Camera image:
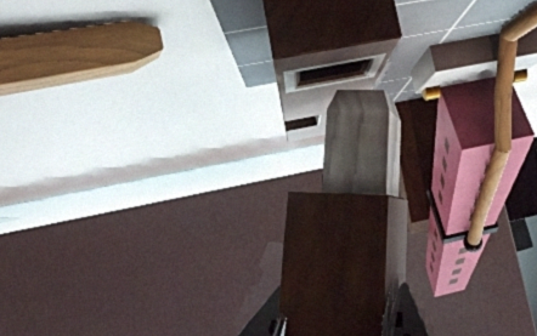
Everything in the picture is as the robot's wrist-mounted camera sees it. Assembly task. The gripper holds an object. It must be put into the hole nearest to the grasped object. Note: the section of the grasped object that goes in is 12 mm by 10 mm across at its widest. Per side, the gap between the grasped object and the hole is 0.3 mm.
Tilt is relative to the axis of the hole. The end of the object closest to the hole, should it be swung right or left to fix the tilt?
It should be swung left.
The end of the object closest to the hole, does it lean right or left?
It leans right.
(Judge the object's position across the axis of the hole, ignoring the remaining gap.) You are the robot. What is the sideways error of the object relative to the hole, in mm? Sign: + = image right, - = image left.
+5 mm
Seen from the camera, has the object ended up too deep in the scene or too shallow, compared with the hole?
Too deep
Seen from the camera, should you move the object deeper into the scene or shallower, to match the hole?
Shallower
